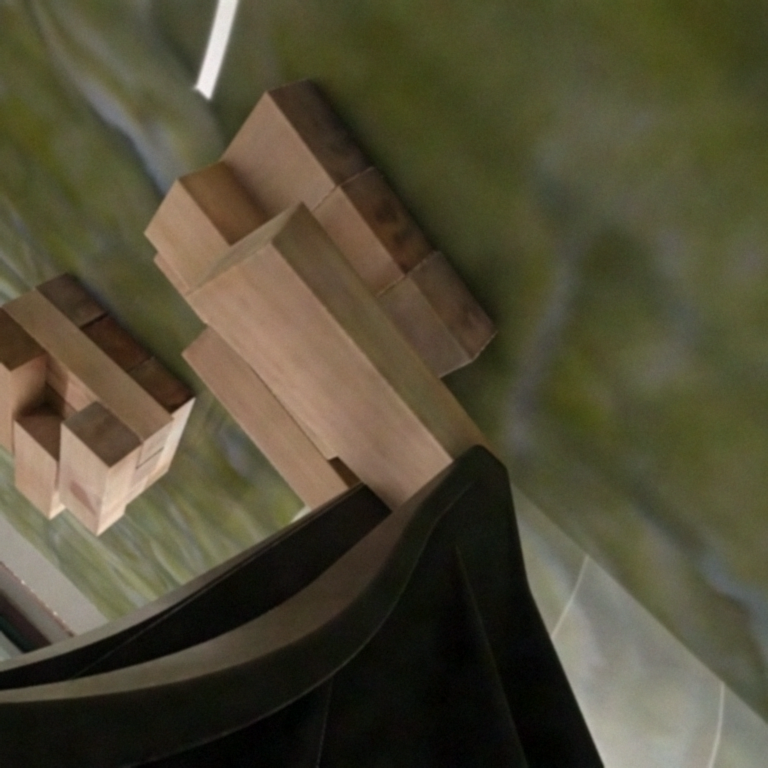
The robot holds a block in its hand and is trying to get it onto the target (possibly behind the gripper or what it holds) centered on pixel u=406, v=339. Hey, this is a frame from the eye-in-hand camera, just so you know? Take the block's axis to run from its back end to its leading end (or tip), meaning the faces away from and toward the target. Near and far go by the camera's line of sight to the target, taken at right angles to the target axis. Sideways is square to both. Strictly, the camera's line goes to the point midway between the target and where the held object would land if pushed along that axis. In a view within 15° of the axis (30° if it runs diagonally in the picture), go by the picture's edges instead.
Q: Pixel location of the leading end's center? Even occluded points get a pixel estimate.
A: (372, 366)

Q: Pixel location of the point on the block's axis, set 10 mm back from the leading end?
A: (359, 397)

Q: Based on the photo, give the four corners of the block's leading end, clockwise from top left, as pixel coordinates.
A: (217, 254), (302, 198), (504, 461), (421, 481)

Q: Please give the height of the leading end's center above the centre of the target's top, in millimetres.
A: 15.7

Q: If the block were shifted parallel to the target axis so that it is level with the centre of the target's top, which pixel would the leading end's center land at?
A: (408, 331)

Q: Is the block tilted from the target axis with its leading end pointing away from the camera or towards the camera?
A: Away

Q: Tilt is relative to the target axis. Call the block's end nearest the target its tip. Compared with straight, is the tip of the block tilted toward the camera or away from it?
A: The tip is tilted 6° away from the camera.

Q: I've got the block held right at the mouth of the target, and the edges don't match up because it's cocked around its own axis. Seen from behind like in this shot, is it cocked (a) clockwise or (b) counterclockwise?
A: a

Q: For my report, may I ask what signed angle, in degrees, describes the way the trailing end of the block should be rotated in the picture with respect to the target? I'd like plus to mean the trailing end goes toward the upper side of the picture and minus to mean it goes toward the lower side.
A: +17°

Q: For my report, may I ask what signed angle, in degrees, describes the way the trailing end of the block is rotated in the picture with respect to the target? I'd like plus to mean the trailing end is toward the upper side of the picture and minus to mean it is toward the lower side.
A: -17°

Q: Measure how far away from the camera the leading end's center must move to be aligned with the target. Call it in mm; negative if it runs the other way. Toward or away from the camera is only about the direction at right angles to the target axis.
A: 2.0
